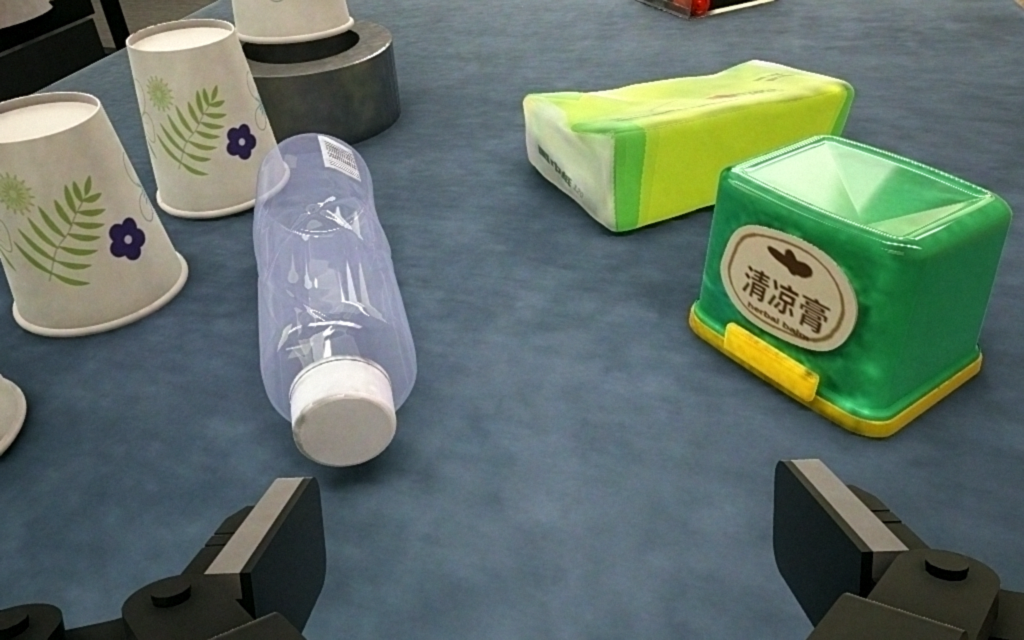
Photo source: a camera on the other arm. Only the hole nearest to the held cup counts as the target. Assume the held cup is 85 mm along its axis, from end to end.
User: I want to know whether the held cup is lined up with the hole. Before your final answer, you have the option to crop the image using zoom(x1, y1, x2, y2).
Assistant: zoom(160, 0, 400, 240)
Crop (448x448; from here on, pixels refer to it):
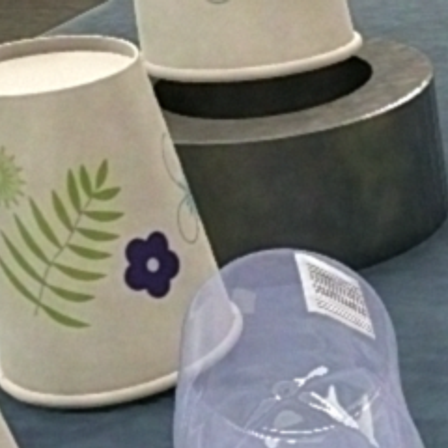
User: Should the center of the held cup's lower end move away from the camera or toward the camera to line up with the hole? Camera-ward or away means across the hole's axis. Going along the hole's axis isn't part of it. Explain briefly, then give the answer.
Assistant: Leading end at [248, 57], hole at [258, 81]
Gap along the axis ≈ 9.4 mm
Pushed straight in, it lands at [253, 85]
Its miss has a component of 3.1 px toward the camera
Scale that way ≈ 0.88 px/mm
Offset = 3.1 / 0.88 = 3.5 mm
=> away
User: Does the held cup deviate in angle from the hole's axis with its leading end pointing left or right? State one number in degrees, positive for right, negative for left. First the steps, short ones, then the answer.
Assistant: Leading end at [248, 57]
10 mm back along its center line: [242, 25]
If it were straight, that would be at [241, 26]
The difference has a component of 0.4 px right
At about 3.1 px/mm, that's 0.4 / 3.1 = 0.1 mm
Its rear end leans asin(0.1 / 10) = 1° that way, so its leading end points left
=> -1
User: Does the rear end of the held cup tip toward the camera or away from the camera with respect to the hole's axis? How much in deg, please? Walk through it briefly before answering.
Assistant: If it were straight, the held cup would be seen about 75° from end-on
It's seen about 79° from end-on
Its rear end leans 79 - 75 = 4° away from the camera, so its leading end points toward the camera
=> 4 degrees away
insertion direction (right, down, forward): [0.04, 0.80, 0.60]
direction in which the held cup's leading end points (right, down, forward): [0.05, 0.84, 0.54]
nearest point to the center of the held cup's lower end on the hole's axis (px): [253, 53]
